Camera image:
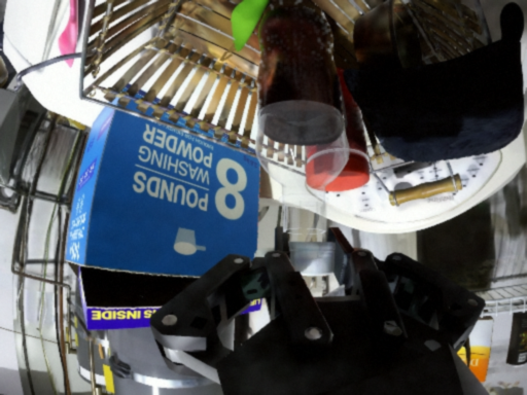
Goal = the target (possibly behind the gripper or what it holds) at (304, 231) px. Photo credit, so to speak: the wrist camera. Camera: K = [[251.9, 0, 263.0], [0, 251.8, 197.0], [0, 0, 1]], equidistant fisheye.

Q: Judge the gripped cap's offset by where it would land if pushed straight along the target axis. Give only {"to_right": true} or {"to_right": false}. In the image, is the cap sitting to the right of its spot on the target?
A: {"to_right": true}
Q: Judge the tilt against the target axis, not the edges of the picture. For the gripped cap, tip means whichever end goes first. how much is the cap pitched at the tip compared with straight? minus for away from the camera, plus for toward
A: +4.3°
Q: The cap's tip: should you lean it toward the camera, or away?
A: away
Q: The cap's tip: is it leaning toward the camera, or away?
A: toward
